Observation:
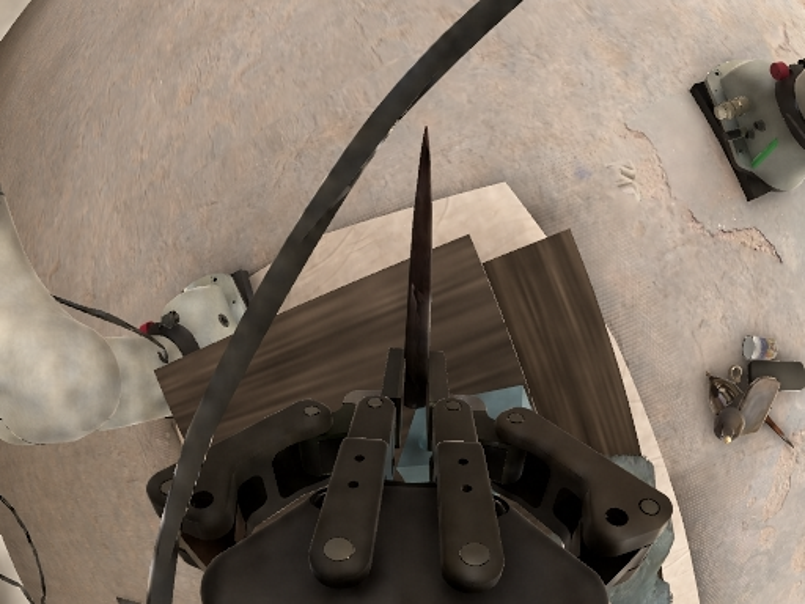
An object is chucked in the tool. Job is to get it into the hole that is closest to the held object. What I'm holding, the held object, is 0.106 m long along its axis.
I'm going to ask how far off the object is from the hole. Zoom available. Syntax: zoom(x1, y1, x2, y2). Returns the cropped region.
zoom(260, 280, 500, 520)
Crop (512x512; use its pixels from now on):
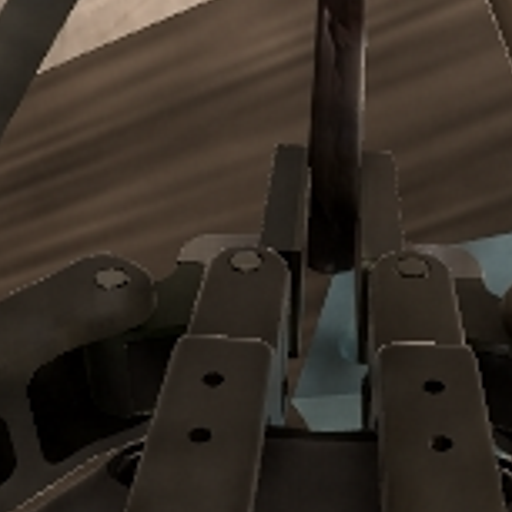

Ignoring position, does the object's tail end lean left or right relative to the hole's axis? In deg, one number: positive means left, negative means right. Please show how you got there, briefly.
Leading end at (329, 258)
50 mm back along its center line: (341, 18)
If it were straight, that would be at (210, 43)
The difference has a component of 126.0 px right
At about 5.96 px/mm, that's 126.0 / 5.96 = 21.1 mm
Its tail end leans asin(21.1 / 50) = 25° that way, so its leading end points left
=> -25
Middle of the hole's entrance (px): (372, 333)
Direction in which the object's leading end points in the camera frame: [-0.03, 0.91, 0.41]
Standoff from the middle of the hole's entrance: 22.1 mm
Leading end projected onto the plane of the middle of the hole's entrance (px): (372, 333)
